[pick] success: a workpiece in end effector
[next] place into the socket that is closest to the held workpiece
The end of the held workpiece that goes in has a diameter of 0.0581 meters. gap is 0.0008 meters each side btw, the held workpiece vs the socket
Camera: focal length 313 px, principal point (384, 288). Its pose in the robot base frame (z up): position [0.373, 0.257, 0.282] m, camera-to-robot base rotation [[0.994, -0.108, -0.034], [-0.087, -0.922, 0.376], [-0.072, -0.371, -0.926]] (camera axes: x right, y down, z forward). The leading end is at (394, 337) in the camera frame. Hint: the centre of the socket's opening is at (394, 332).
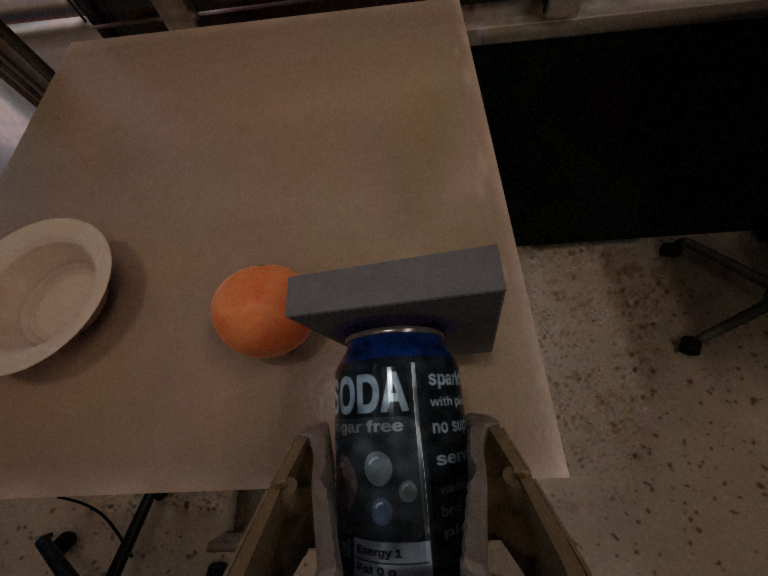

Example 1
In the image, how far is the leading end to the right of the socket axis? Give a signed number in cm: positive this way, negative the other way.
-0.04
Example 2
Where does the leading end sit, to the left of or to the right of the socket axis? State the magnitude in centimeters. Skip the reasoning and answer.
0.04 cm left
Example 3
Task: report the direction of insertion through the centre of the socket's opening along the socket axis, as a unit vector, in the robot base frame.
[0.05, 1.00, 0.00]
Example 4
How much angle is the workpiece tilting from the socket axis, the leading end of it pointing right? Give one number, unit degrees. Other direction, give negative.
-1.0
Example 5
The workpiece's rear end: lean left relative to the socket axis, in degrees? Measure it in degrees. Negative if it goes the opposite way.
-1.0
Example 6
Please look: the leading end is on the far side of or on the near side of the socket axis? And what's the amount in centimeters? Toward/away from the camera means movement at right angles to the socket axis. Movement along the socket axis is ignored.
Hard to tell from this view: somewhere between 1.20 cm to the near side and 0.10 cm to the near side. I'd look again from closer, or from another side.
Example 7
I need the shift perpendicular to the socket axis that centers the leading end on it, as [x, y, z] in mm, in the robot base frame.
[0.2, 0.0, -5.2]
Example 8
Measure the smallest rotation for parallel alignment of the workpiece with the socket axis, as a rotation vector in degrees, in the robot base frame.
[-1, 0, -1]
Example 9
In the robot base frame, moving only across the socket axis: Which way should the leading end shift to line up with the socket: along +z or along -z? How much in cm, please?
Can't tell exactly from this view: probably between 0.90 cm -z and 0.10 cm +z. I'd look again from closer, or from another side.
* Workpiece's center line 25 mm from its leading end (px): (397, 384)
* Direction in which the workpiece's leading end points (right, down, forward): [-0.05, -0.93, 0.36]
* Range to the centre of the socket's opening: 18.4 cm
